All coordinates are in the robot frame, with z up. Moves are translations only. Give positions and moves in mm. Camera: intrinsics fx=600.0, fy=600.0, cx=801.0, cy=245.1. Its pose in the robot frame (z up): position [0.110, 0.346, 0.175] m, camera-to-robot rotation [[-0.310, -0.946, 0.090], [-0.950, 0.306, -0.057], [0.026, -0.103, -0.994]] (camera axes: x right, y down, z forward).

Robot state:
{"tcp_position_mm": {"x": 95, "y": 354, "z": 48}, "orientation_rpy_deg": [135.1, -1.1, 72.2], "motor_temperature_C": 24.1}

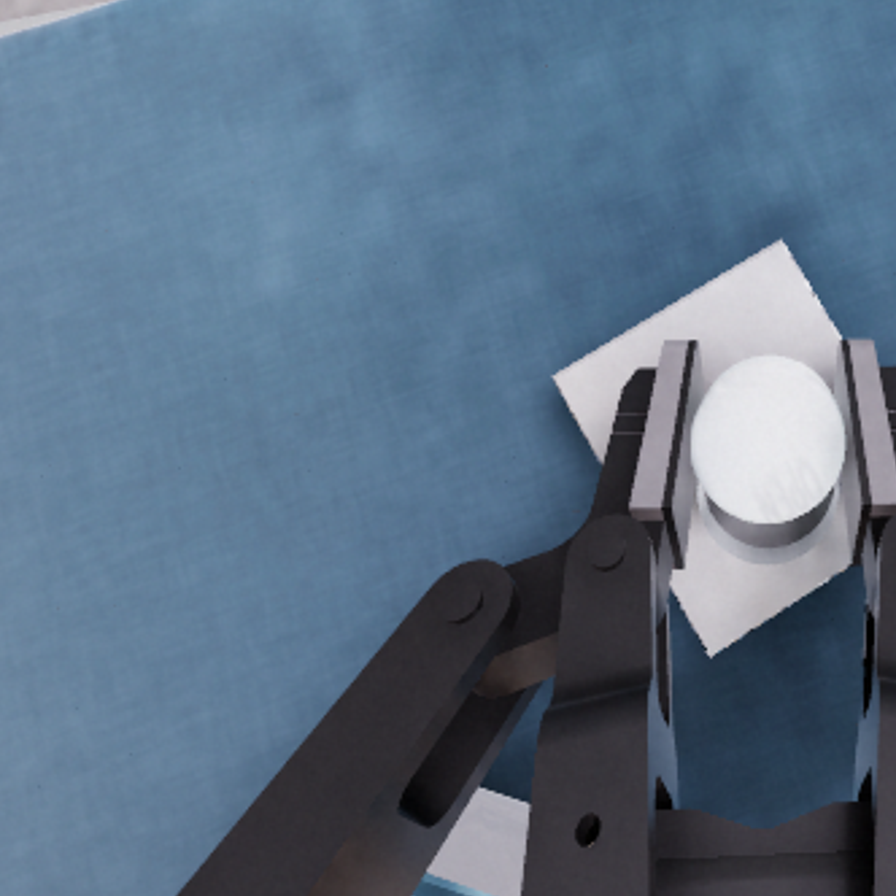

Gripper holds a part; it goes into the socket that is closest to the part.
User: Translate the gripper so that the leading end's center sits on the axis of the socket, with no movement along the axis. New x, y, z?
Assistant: {"x": 78, "y": 360, "z": 48}
